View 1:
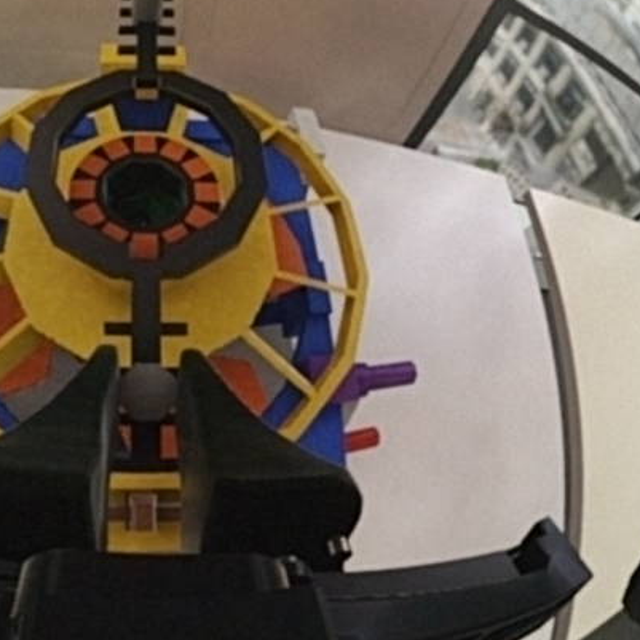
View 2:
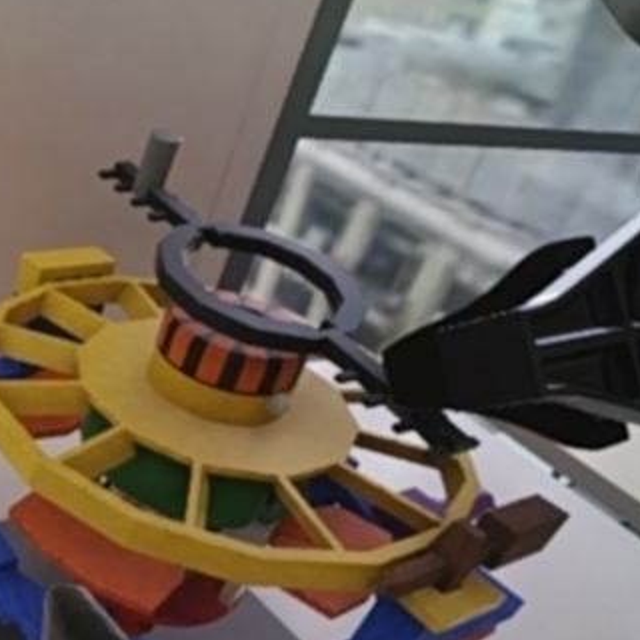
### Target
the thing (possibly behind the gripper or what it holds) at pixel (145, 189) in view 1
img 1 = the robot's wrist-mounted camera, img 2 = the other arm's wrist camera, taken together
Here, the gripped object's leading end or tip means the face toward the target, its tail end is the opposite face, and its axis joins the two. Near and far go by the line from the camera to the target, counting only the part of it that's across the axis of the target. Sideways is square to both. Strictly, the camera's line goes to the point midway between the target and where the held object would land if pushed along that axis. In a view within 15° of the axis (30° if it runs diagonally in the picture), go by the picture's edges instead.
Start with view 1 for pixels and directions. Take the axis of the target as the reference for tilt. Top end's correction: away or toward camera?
away
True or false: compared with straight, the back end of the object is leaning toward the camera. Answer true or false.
true
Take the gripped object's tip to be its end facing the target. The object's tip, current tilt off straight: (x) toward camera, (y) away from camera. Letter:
y
